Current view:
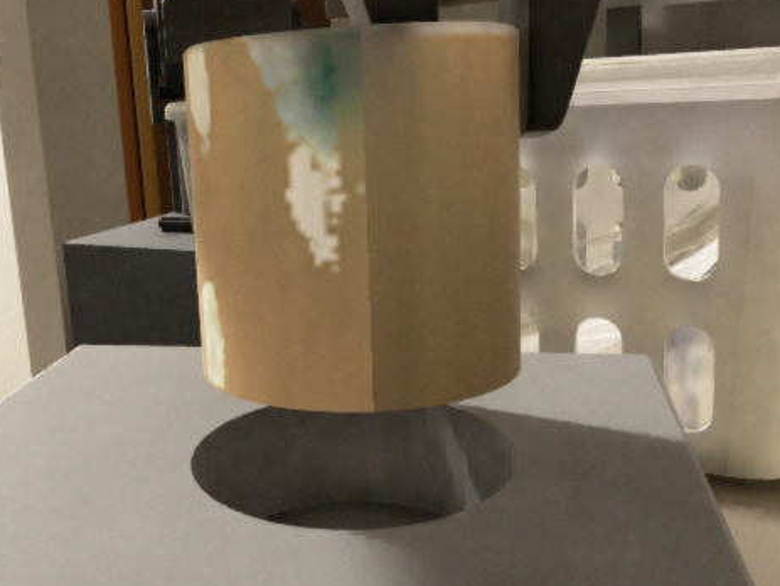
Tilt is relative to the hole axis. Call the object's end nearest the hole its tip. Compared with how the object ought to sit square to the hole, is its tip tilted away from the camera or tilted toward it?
Toward it

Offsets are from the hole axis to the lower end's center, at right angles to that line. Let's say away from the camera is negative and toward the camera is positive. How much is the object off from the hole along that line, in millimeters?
-1.6 mm

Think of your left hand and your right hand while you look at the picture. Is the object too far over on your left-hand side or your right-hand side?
It's too far over on the right-hand side.
